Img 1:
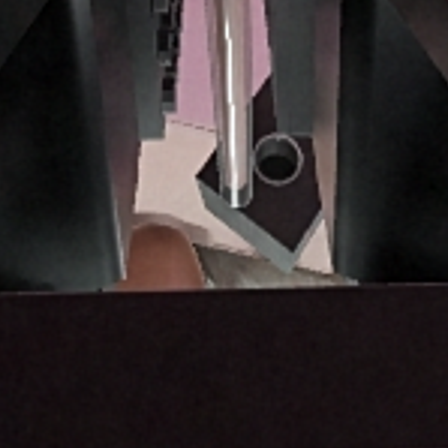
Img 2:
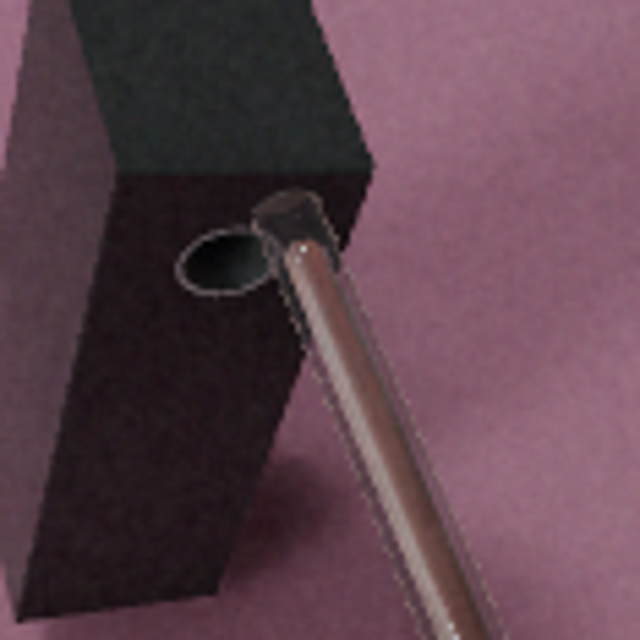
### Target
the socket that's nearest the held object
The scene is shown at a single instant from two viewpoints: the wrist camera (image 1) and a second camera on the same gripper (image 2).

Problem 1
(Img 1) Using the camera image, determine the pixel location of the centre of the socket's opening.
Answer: (277, 158)
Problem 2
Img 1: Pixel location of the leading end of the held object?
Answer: (236, 195)
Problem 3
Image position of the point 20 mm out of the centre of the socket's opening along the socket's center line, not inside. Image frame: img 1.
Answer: (278, 133)
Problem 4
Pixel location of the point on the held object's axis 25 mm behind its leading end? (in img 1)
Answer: (233, 128)
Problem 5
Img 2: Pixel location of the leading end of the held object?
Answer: (282, 202)
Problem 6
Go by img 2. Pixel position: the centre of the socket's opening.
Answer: (229, 262)
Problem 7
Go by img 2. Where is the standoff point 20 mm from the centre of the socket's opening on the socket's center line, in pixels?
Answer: (278, 412)
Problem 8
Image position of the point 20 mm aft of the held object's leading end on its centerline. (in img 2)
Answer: (355, 376)
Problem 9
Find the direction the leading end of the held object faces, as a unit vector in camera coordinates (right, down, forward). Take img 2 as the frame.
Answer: [-0.42, -0.89, 0.18]
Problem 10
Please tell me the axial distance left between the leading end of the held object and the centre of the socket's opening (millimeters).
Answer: 2
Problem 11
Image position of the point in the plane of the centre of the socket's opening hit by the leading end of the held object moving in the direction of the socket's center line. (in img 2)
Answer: (276, 185)
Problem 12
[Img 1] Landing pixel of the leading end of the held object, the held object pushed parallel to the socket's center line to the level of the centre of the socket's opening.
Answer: (237, 197)
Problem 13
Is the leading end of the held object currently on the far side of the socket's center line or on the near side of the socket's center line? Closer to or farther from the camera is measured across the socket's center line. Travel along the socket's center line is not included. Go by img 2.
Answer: near side
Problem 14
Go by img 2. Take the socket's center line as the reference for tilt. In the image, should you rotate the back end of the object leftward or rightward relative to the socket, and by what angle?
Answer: Leftward, 4°
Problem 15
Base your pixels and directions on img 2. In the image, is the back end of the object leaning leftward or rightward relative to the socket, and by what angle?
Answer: Rightward, 4°
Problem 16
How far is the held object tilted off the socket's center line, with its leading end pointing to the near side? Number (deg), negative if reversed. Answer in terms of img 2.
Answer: 17
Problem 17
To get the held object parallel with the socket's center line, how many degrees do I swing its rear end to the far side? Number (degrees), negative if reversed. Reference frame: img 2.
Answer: -17
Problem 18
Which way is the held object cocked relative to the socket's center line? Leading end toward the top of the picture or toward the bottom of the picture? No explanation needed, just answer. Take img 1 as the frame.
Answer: down
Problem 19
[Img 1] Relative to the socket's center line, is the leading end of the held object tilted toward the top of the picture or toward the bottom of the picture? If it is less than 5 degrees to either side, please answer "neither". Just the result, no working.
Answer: down
